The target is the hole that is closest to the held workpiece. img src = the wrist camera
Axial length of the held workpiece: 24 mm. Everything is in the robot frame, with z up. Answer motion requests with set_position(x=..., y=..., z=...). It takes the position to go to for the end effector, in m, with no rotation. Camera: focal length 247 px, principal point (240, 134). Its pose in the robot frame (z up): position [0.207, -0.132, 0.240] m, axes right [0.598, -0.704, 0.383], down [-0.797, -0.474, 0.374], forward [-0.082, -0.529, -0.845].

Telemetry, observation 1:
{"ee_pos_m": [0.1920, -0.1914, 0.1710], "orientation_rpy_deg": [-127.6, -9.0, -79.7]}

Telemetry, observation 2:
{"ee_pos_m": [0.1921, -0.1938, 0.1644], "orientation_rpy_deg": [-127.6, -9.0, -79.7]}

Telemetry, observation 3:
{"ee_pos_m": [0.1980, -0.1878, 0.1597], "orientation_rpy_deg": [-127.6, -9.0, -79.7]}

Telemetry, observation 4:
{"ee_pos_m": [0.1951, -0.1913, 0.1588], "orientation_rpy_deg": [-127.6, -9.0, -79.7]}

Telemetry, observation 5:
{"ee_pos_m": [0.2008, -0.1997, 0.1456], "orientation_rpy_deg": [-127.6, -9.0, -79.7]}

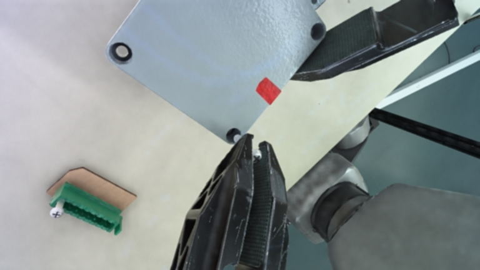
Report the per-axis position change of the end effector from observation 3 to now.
[0.0028, -0.0119, -0.0141]
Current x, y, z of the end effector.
[0.2008, -0.1997, 0.1456]
